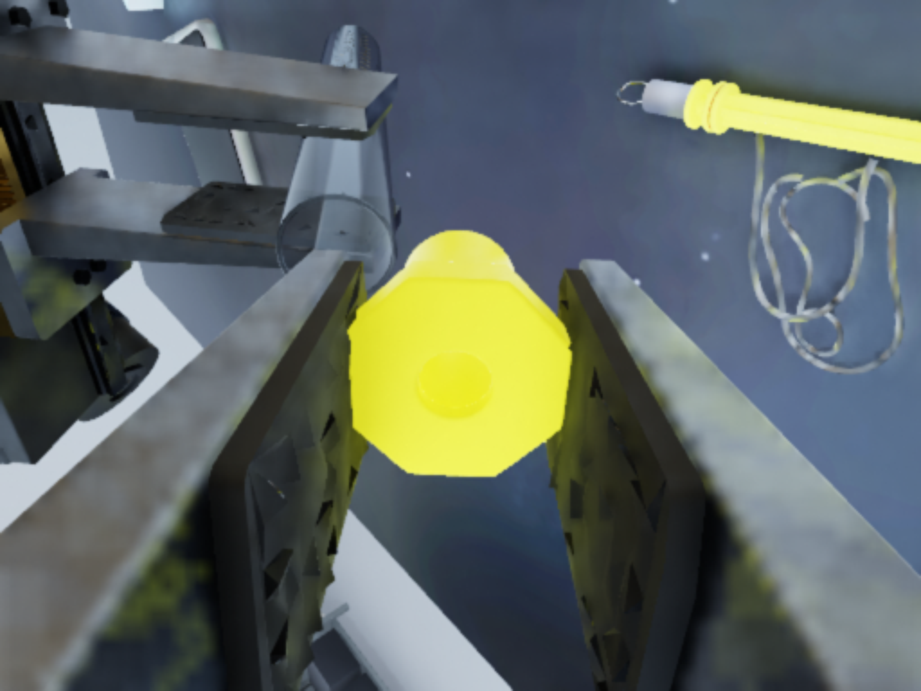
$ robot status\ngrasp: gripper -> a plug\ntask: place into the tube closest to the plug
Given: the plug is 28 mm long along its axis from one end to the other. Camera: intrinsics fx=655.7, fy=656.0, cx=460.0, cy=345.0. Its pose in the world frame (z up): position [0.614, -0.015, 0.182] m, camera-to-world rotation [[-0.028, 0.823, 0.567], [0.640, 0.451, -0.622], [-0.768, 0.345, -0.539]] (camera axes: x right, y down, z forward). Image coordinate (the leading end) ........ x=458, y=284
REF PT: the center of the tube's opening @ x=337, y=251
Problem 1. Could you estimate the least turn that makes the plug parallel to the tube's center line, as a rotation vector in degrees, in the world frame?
[-8, 5, -7]

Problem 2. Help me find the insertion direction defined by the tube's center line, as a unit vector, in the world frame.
[-0.01, -0.84, -0.55]

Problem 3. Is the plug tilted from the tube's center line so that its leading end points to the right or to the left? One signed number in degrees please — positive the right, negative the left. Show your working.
Leading end at x=458, y=284
20 mm back along its center line: x=456, y=348
If it were straight, that would be at x=478, y=370
The difference has a component of 22.0 px to the left
At about 8.66 px/mm, that's 22.0 / 8.66 = 2.5 mm
Its rear end leans asin(2.5 / 20) = 7° that way, so its leading end points to the right
So: 7

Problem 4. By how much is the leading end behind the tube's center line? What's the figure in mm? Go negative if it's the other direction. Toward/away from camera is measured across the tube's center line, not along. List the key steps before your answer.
Leading end at x=458, y=284, tube at x=337, y=251
Gap along the axis ≈ 14.6 mm
Pushed straight in, it lands at x=448, y=238
Its miss has a component of 6.6 px toward the viewer
Scale that way ≈ 5.73 px/mm
Offset = 6.6 / 5.73 = 1.2 mm
So: -1.2

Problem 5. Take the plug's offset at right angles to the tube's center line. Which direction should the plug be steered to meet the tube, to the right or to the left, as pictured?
It should be steered to the left.

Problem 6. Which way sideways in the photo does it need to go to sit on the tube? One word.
left

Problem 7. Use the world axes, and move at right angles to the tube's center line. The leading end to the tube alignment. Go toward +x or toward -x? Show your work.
Move to the right ≈ -17.6 mm, along [-0.04, 0.55, -0.84]
Move away from the viewer ≈ 1.2 mm, along [1.00, 0.01, -0.04]
x: -17.6 × -0.04 + 1.2 × 1.0 = 1.9 mm
So: +x

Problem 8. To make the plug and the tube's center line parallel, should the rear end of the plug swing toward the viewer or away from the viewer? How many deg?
Away, 9°

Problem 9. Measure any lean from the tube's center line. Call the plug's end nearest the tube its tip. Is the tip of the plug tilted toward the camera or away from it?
away

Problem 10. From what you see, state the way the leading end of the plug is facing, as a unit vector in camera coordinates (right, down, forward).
[0.01, -0.45, 0.89]

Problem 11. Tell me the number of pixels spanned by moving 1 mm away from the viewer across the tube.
5.8

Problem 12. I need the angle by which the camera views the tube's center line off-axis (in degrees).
27°
